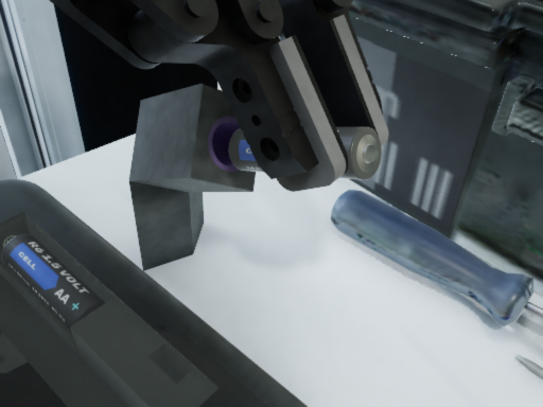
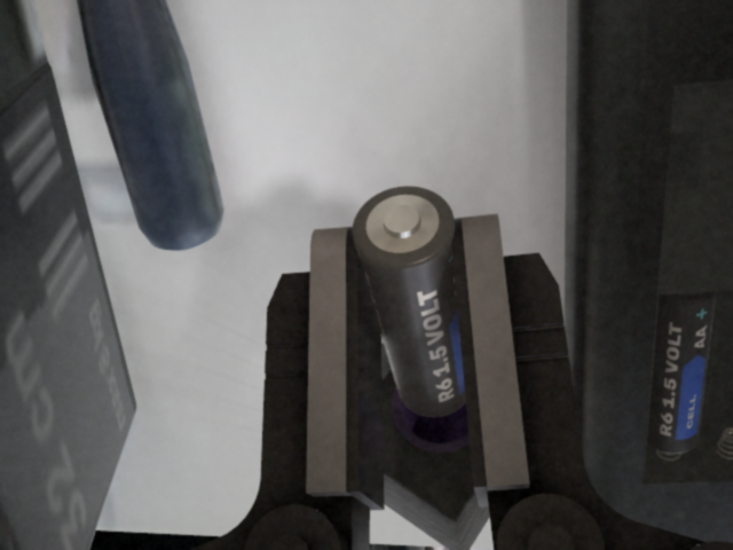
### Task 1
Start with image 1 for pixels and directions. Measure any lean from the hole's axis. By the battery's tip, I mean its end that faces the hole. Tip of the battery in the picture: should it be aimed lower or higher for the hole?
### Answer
lower
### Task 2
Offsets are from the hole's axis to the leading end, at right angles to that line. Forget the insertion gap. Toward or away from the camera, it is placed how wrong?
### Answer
Too far away from the camera
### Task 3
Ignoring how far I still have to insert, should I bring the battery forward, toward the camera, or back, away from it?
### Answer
I should bring it forward.
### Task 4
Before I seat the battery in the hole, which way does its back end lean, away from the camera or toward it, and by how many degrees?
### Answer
Away from the camera, by 3.2 degrees.
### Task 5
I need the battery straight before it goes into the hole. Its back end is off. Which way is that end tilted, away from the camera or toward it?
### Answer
Away from the camera.
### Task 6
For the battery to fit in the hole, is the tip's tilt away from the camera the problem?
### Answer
No
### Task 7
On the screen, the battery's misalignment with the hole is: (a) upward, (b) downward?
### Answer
(b) downward
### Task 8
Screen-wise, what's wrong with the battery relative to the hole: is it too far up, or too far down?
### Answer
It's too far down on the screen.
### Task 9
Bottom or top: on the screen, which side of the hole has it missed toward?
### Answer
bottom
